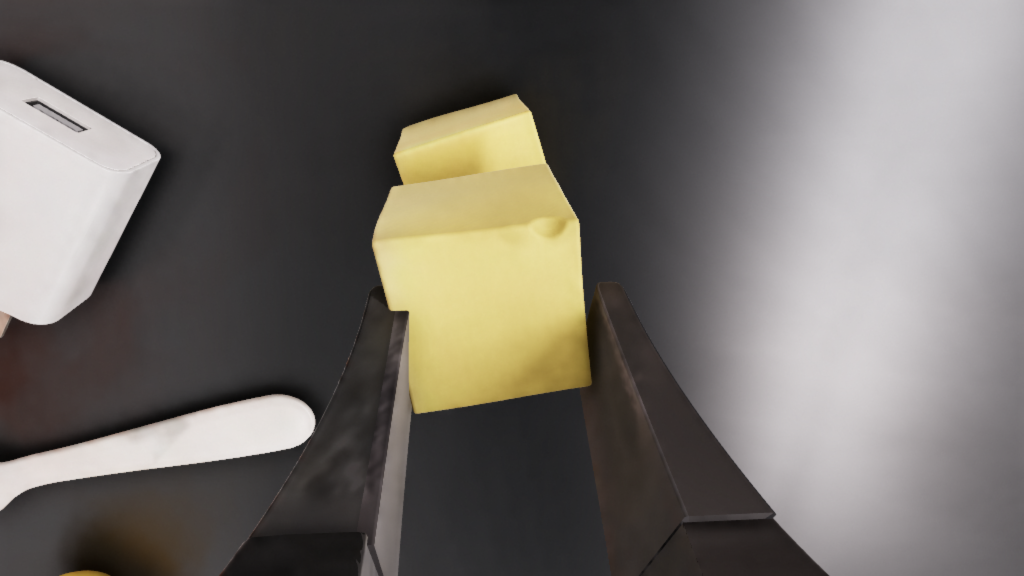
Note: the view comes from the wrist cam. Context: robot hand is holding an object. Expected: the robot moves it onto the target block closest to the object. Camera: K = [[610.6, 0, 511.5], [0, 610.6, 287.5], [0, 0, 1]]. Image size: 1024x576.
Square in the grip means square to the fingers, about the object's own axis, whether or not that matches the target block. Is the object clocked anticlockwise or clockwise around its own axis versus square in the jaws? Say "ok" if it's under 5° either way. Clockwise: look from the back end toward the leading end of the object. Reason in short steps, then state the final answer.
Across its leading end, its midline runs from (407, 260) to (557, 236)
Square in the fingers, that would run from (405, 248) to (557, 248)
So it's rolled about 10° anticlockwise
So: anticlockwise
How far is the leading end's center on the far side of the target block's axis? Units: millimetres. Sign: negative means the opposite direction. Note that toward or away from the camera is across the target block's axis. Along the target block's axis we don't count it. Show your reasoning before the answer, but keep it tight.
Leading end at (482, 248), target block at (483, 200)
Gap along the axis ≈ 16.3 mm
Pushed straight on, it lands at (480, 226)
Its miss has a component of 25.6 px further from the camera
Scale that way ≈ 3.95 px/mm
Offset = 25.6 / 3.95 = 6.5 mm
So: 6.5
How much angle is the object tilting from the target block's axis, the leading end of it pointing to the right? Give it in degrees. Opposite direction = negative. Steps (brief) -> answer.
Leading end at (482, 248)
30 mm back along its center line: (489, 311)
If it were straight, that would be at (487, 304)
The difference has a component of 1.4 px to the right
At about 5.62 px/mm, that's 1.4 / 5.62 = 0.2 mm
Its back end leans asin(0.2 / 30) = 0° that way
So: 0
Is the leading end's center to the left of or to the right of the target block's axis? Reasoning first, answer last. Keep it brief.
Leading end at (482, 248), target block at (483, 200)
Gap along the axis ≈ 16.3 mm
Pushed straight on, it lands at (480, 226)
Its miss has a component of 4.6 px to the left
Scale that way ≈ 4.08 px/mm
Offset = 4.6 / 4.08 = 1.1 mm
So: left
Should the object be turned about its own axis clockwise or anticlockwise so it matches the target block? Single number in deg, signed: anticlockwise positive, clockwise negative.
7
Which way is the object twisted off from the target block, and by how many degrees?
Clockwise, 7°
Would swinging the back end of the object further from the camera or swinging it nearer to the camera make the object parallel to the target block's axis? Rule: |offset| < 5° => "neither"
neither
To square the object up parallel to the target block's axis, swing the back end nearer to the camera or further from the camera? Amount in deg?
3° nearer
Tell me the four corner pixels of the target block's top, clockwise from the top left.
(391, 152), (532, 110), (567, 245), (438, 282)
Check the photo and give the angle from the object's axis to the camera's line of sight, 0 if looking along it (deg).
22
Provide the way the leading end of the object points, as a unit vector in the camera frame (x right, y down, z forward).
[-0.08, -0.43, 0.90]
